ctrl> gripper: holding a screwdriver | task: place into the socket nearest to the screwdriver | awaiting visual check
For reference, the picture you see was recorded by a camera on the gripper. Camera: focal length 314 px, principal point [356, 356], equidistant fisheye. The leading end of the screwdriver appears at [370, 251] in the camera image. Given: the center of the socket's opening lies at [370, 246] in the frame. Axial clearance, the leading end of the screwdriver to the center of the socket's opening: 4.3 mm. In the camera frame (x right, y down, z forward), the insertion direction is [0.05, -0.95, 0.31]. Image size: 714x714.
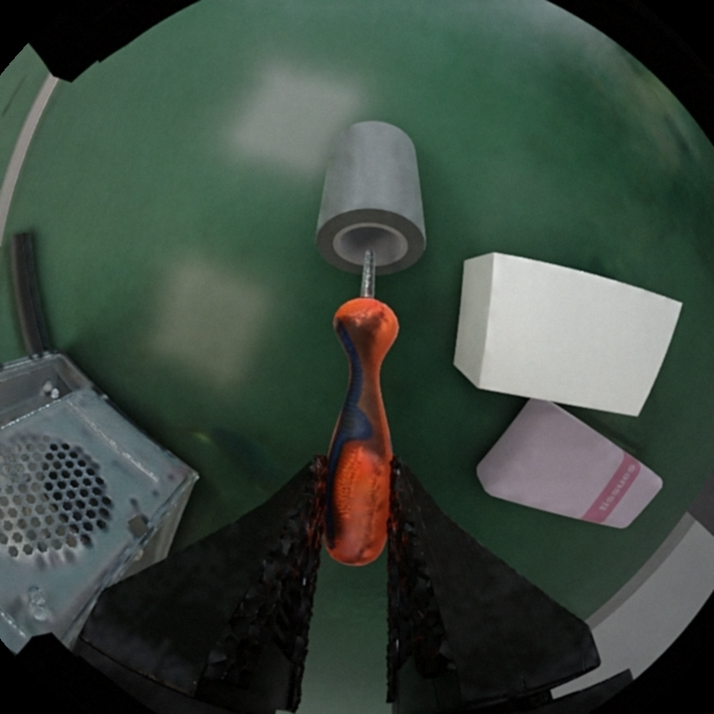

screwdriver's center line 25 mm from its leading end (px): [366, 326]
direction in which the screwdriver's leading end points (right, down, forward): [0.05, -1.00, 0.06]
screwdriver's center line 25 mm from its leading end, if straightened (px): [367, 320]
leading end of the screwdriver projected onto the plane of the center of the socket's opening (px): [370, 241]

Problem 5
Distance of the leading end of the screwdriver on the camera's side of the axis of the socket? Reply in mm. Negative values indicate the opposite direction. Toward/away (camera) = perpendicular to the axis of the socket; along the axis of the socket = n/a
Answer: 2.5

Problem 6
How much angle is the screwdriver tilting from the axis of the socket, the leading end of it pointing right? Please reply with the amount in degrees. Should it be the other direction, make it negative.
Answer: 1

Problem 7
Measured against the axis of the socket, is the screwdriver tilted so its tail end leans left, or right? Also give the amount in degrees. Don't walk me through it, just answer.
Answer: 1° left

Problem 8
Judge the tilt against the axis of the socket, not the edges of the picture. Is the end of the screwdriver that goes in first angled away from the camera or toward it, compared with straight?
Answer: toward
